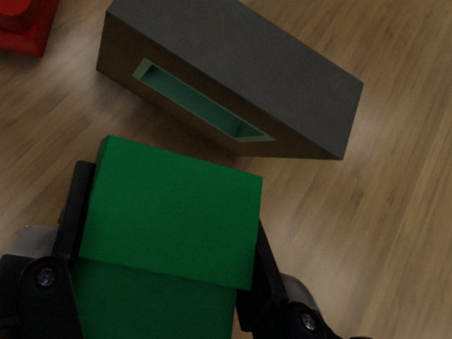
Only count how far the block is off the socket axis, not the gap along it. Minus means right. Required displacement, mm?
2.3 mm
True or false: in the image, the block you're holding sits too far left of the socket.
False
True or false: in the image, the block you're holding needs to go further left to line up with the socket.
True
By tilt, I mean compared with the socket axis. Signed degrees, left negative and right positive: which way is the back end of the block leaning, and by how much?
+15°
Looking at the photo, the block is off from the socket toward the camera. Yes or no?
Yes
